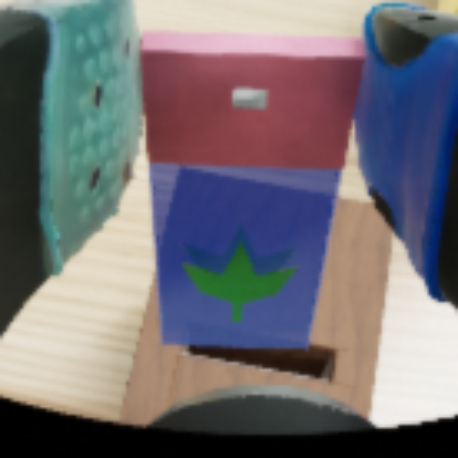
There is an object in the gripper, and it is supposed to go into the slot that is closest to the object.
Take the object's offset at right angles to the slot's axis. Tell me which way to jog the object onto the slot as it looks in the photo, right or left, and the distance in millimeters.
Right, 4.7 millimeters

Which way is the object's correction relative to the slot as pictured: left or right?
Right

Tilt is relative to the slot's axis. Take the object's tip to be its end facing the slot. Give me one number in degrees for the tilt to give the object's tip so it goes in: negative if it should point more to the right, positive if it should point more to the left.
+3°

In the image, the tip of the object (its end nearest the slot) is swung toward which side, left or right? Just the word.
right

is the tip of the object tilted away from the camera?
no

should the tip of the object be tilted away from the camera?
yes

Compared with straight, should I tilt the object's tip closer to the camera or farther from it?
Farther from the camera.

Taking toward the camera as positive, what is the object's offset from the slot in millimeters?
4.5 mm

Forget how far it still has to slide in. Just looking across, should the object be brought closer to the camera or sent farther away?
farther away

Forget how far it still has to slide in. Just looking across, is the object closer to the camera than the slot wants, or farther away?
closer

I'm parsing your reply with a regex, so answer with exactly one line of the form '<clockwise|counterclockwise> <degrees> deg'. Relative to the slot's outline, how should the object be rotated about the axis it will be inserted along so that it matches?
clockwise 9 deg

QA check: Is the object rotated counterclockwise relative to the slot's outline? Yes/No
Yes
